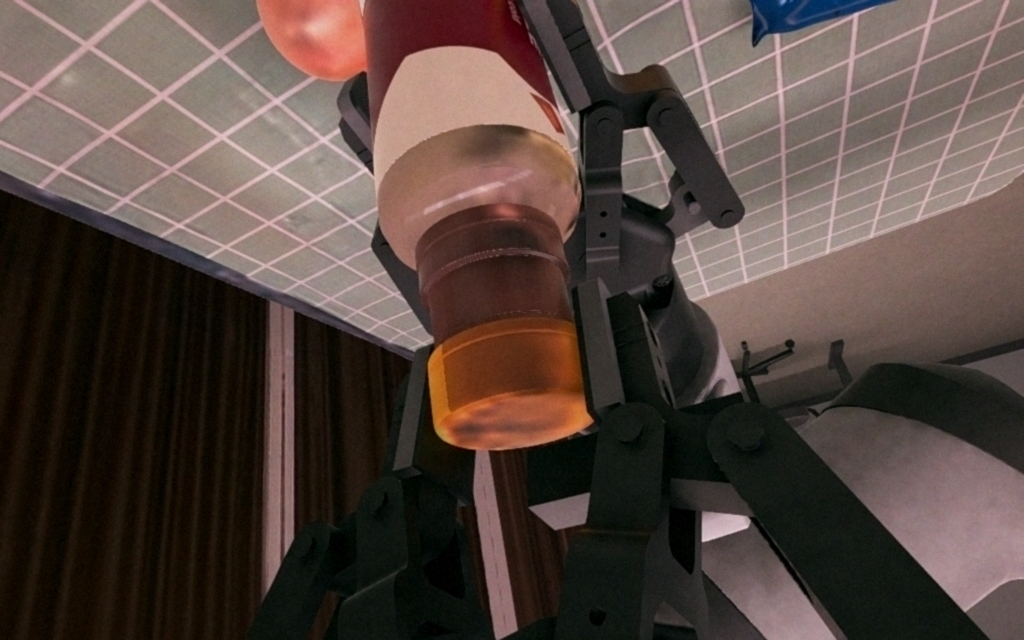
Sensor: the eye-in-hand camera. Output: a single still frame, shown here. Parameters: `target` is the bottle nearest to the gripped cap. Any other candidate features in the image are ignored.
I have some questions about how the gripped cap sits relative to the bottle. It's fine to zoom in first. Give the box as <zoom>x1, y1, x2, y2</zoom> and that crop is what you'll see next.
<zoom>390, 250, 680, 540</zoom>
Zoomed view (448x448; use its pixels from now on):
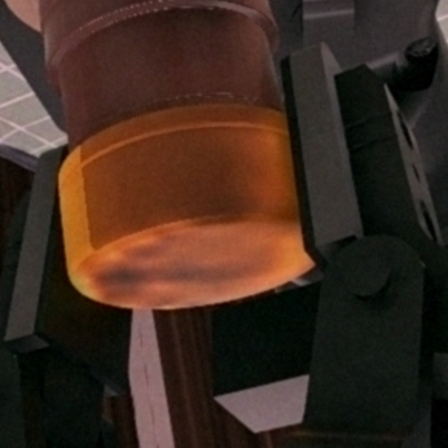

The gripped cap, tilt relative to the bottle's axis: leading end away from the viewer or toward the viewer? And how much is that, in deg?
4° away

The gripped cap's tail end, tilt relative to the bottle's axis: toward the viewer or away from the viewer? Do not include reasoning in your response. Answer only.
Toward

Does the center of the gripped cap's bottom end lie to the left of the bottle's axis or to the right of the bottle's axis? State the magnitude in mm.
0.5 mm right

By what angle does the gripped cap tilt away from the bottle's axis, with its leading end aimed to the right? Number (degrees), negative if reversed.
2

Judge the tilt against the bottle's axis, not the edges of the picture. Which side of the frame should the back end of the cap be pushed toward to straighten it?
Right

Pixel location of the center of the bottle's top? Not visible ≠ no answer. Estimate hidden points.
(179, 146)

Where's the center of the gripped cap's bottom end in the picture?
(187, 168)

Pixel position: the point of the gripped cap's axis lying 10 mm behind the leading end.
(196, 228)

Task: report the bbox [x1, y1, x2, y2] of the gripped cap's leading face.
[58, 103, 313, 219]

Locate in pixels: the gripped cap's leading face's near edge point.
(175, 106)

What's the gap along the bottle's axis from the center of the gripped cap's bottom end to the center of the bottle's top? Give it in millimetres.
3.8 mm

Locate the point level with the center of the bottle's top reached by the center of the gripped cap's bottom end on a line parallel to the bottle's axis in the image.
(183, 145)
